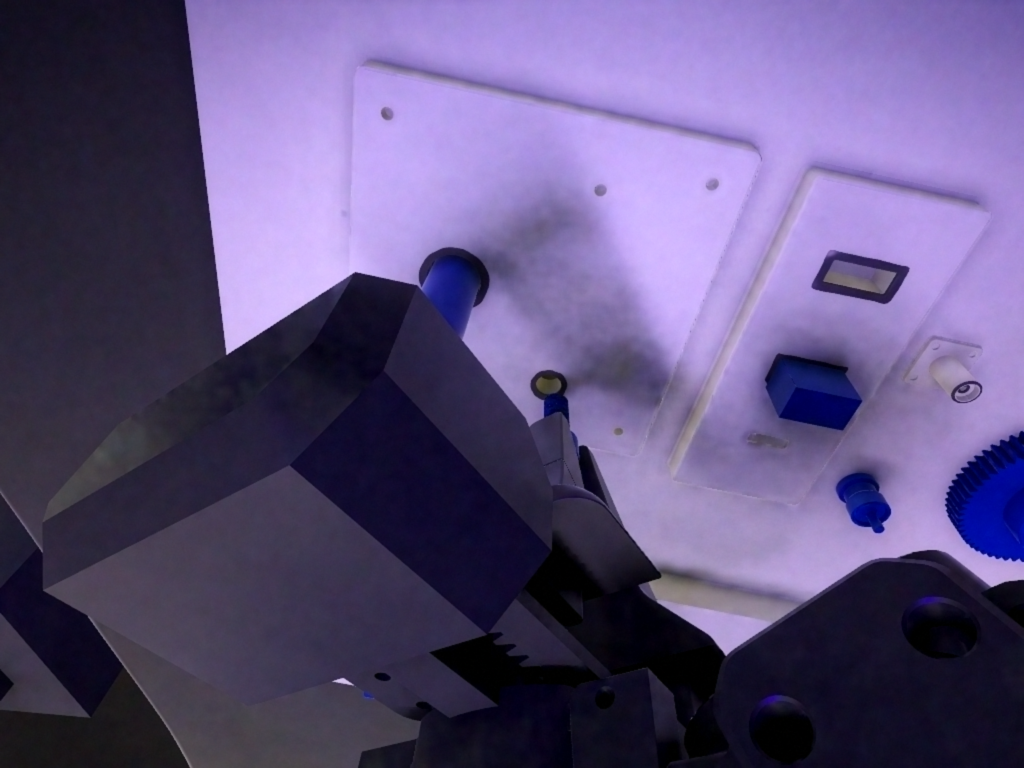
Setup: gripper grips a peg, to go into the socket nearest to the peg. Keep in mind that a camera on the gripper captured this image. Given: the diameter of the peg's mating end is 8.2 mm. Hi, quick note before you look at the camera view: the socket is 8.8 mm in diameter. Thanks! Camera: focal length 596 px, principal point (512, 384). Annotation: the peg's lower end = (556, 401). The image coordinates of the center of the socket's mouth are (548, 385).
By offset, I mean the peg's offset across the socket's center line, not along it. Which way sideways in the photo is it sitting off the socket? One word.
right
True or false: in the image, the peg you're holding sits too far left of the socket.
False
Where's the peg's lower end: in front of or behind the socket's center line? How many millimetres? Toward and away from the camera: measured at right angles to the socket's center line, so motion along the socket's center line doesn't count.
behind, 3 mm
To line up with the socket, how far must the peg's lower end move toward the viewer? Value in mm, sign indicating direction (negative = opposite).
3
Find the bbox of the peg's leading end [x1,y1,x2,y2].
[543, 392, 568, 411]
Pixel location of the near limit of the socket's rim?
(549, 375)
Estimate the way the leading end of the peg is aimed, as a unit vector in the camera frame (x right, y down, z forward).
[0.04, -0.59, 0.80]
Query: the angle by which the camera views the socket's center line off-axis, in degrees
35°
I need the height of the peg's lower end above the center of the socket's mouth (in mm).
5 mm
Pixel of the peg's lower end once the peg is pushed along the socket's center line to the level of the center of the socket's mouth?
(556, 392)
